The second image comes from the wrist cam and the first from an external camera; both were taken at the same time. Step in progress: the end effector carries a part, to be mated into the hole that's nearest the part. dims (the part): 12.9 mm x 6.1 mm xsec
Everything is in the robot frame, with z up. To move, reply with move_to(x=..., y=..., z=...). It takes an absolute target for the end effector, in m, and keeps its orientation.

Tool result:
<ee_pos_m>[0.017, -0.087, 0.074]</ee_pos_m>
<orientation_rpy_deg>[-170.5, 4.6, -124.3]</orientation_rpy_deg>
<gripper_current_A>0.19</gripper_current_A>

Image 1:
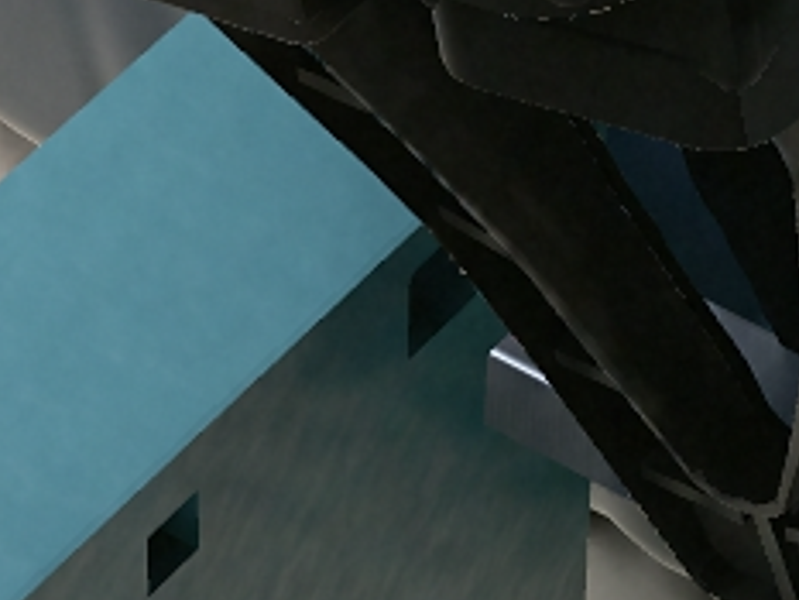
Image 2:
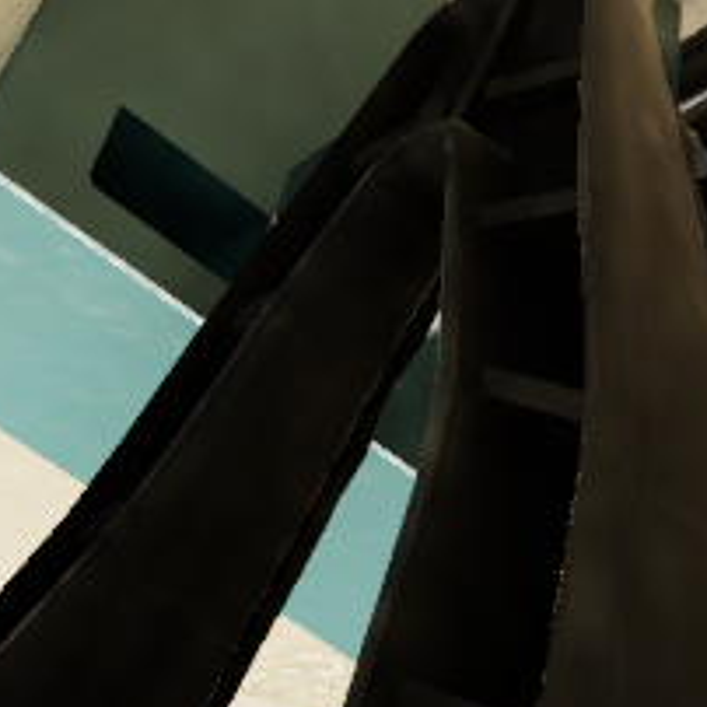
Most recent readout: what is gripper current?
0.19 A
